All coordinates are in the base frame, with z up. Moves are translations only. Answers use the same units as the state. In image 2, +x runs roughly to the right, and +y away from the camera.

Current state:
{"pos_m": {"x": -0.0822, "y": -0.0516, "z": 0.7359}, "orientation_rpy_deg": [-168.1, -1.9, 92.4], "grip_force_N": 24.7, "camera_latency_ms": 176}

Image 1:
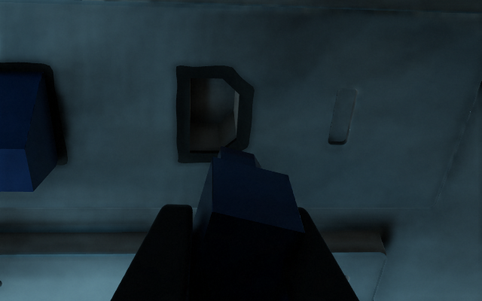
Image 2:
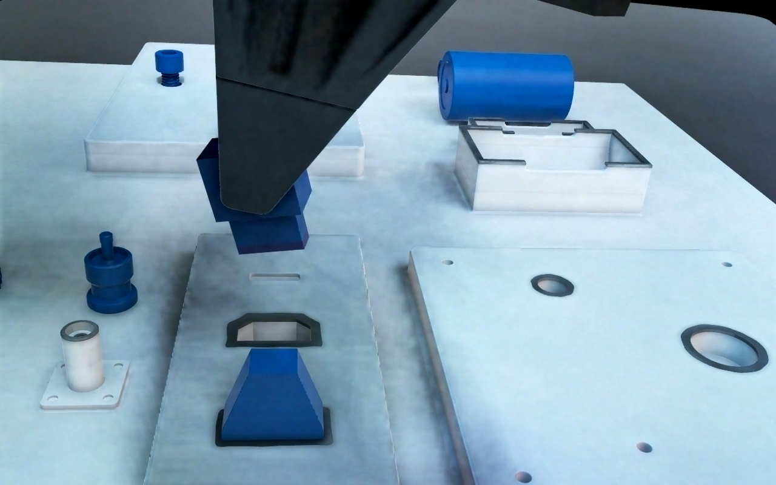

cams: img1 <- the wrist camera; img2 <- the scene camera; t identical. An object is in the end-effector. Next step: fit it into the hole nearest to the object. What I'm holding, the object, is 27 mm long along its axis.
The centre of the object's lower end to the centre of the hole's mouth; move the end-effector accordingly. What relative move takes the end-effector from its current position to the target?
{"x": 0.0001, "y": -0.0021, "z": -0.0238}
